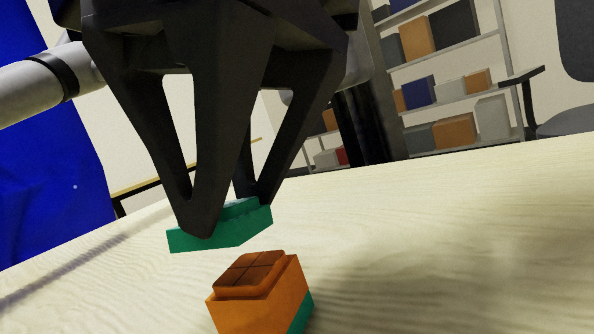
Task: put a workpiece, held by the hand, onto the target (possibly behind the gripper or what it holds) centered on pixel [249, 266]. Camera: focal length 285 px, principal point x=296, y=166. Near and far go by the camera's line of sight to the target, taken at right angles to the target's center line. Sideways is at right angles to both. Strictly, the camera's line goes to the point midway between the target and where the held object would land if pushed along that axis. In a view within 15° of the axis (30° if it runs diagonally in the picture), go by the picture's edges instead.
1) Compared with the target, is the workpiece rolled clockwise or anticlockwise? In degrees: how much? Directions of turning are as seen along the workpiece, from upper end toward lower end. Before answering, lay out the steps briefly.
Across its lower end, its midline runs from x=196, y=241 to x=258, y=233
Matched to the target, that would run from x=198, y=239 to x=256, y=234
So it's rolled about 6° anticlockwise
Answer: 6° anticlockwise
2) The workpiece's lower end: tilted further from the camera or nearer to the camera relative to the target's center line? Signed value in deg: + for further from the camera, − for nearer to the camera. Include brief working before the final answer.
If it were straight, the workpiece would be seen about 72° from end-on
It's seen about 79° from end-on
Its upper end leans 79 - 72 = 7° further from the camera, so its lower end points nearer to the camera
Answer: -7
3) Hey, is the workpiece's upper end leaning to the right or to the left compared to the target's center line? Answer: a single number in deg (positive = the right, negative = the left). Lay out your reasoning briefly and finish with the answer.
Lower end at x=225, y=237
10 mm back along its center line: x=221, y=214
If it were straight, that would be at x=217, y=216
The difference has a component of 4.2 px to the right
At about 2.46 px/mm, that's 4.2 / 2.46 = 1.7 mm
Its upper end leans asin(1.7 / 10) = 10° that way, so its lower end points to the left
Answer: 10
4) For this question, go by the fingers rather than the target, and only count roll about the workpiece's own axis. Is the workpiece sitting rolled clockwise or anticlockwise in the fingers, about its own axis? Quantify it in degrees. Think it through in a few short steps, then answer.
Across its lower end, its midline runs from x=196, y=241 to x=258, y=233
Square in the fingers, that would run from x=201, y=238 to x=253, y=236
So it's rolled about 12° anticlockwise
Answer: 12° anticlockwise
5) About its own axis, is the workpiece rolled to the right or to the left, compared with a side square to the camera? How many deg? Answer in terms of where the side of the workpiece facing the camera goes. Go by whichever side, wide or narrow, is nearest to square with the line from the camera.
36° left
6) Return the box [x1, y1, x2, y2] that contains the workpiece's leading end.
[169, 223, 273, 253]
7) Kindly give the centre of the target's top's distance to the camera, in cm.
13.8 cm
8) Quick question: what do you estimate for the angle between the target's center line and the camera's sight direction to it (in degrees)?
66
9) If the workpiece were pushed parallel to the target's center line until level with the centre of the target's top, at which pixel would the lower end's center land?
x=240, y=272
